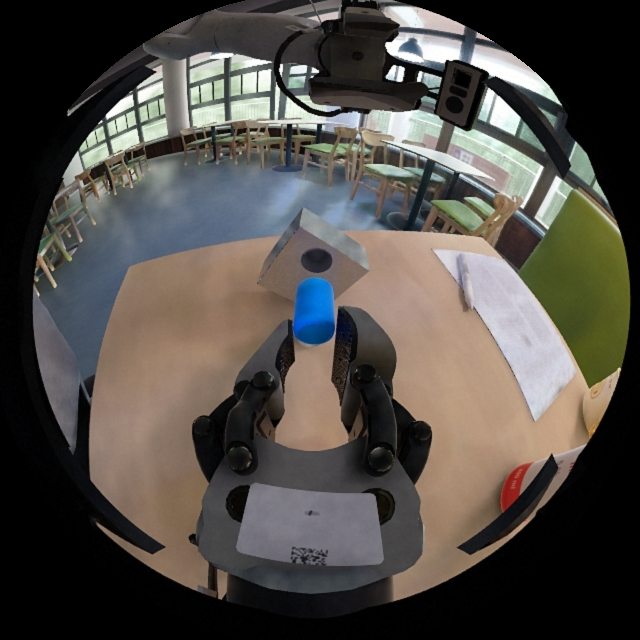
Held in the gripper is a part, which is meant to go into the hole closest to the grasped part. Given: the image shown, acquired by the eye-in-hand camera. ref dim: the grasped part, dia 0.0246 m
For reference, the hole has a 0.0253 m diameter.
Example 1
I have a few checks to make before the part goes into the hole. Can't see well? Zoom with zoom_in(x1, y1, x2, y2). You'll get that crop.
zoom_in(230, 210, 400, 380)
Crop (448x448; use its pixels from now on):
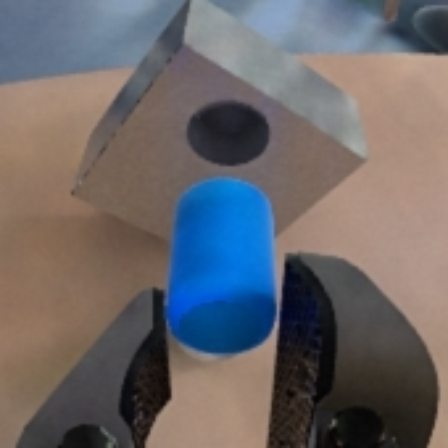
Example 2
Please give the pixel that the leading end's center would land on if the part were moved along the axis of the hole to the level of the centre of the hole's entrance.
(229,125)
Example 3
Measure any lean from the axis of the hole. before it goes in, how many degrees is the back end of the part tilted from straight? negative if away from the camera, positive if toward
+4°
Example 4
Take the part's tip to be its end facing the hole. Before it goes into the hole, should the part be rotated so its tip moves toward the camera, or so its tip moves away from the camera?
It should be rotated so its tip moves toward the camera.
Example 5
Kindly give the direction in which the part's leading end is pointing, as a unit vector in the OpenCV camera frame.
[0.00, -0.75, 0.66]
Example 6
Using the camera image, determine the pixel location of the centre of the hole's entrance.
(228,134)
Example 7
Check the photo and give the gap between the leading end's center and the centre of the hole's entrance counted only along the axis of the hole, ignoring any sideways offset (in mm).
37.9 mm
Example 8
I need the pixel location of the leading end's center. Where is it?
(223,216)
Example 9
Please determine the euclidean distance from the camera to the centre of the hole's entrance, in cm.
18.3 cm
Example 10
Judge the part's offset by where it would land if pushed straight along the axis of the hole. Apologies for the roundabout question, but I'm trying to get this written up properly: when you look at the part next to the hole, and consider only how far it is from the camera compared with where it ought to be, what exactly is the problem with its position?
It's too close to the camera
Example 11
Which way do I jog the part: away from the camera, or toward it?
away
